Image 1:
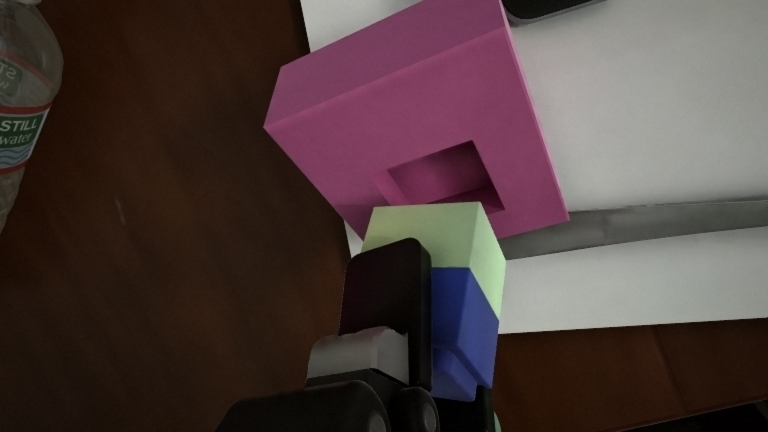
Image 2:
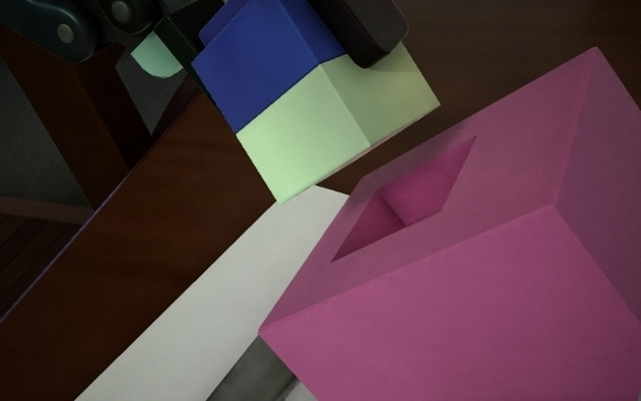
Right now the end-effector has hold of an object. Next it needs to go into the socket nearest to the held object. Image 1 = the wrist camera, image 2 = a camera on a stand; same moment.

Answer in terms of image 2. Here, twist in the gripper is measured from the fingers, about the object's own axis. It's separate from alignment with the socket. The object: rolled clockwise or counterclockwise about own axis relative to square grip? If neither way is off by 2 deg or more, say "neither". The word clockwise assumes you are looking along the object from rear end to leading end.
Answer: clockwise
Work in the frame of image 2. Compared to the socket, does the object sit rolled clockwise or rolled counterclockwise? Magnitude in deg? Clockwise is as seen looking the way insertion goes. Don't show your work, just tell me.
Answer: clockwise, 3.9 deg
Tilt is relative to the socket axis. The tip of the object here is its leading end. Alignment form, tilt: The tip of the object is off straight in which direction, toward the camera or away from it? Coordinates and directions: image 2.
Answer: The tip is off straight by 12.5° toward the camera.
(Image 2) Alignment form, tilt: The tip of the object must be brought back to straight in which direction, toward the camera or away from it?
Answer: The tip must be brought back 12.5° away from the camera.
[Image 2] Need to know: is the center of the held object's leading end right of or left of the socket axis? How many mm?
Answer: left, 1.8 mm
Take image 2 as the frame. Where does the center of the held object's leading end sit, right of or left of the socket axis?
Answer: left
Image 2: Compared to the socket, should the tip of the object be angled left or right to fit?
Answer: Right.
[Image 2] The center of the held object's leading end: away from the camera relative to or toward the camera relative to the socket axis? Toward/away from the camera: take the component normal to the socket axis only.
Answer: away
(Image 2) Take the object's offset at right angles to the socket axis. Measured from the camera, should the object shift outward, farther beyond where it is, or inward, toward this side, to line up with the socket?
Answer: Inward
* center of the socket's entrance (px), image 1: (439, 193)
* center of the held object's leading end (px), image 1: (441, 234)
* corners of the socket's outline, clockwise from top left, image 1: (368, 175), (472, 139), (505, 209), (412, 235)
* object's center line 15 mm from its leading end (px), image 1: (433, 279)
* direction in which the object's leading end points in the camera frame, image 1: [0.23, -0.83, 0.51]
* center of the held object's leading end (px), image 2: (360, 155)
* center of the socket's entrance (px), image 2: (404, 198)
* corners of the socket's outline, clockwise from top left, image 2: (377, 188), (478, 134), (441, 210), (330, 263)
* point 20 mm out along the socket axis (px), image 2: (352, 132)
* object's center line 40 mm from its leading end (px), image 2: (270, 9)
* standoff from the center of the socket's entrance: 14.1 mm
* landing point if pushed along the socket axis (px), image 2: (397, 200)
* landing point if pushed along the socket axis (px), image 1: (439, 199)
